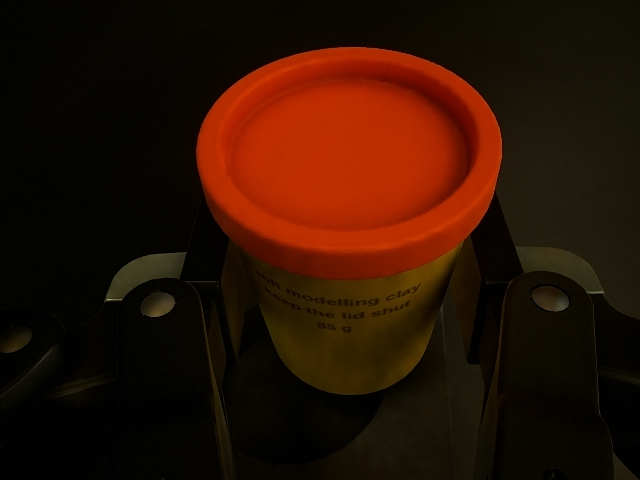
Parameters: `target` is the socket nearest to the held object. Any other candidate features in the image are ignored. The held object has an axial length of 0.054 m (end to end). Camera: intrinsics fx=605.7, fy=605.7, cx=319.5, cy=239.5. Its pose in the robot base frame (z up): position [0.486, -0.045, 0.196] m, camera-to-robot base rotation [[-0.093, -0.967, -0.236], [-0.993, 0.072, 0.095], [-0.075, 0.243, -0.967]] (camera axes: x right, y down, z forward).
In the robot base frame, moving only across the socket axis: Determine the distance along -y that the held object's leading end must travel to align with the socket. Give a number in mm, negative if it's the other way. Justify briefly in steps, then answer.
Move right ≈ -14.5 mm, along [0.10, -0.98, -0.15]
Move to the far side ≈ -6.6 mm, along [0.54, 0.18, -0.82]
y: -14.5 × -0.98 + -6.6 × 0.18 = 13.0 mm
=> -13.0
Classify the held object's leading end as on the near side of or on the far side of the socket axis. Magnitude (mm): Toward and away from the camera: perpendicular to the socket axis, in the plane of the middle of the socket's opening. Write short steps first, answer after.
Leading end at [350, 319], socket at [295, 368]
Gap along the axis ≈ 4.9 mm
Pushed straight in, it lands at [351, 331]
Its miss has a component of 24.3 px to the far side
Scale that way ≈ 3.7 px/mm
Offset = 24.3 / 3.7 = 6.6 mm
=> far side, 6.6 mm
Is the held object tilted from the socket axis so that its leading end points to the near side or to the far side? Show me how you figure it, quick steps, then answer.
If it were straight, the held object would be seen about 35° from end-on
It's seen about 34° from end-on
Its tail end leans 35 - 34 = 1° to the near side, so its leading end points to the far side
=> far side
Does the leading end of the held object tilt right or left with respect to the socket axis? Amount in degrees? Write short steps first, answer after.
Leading end at [350, 319]
50 mm back along its center line: [347, 150]
If it were straight, that would be at [325, 148]
The difference has a component of 20.3 px right
At about 5.94 px/mm, that's 20.3 / 5.94 = 3.4 mm
Its tail end leans asin(3.4 / 50) = 4° that way, so its leading end points left
=> left, 4°
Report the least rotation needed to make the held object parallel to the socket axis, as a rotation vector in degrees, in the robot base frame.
[-2, 1, 3]
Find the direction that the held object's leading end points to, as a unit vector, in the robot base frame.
[-0.82, 0.07, -0.56]
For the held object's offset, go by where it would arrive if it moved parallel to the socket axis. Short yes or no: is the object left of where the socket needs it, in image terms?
No
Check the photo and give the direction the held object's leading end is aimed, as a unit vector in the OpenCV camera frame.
[0.05, 0.66, 0.75]
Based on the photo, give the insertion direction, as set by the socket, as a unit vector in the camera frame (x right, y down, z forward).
[0.12, 0.67, 0.73]
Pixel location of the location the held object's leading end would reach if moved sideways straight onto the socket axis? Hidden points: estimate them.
[291, 357]
